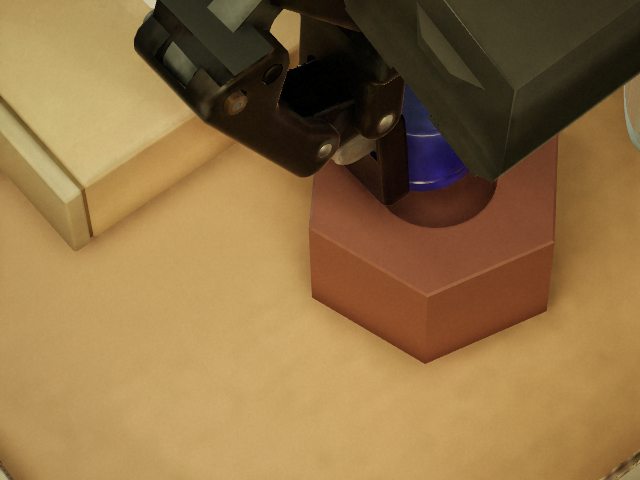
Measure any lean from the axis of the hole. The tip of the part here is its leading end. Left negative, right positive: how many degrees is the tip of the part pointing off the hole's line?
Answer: 4°
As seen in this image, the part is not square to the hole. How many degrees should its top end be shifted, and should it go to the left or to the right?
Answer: 4 degrees, to the right
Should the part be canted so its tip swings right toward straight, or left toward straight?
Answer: Left
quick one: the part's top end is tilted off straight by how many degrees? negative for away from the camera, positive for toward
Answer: -5°
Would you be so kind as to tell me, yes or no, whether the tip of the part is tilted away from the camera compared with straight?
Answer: No
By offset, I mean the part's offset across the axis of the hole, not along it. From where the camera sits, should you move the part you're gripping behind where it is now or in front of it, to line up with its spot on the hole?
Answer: In front
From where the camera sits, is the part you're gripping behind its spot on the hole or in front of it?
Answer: Behind
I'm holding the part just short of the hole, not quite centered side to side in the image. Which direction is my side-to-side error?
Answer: Leftward.
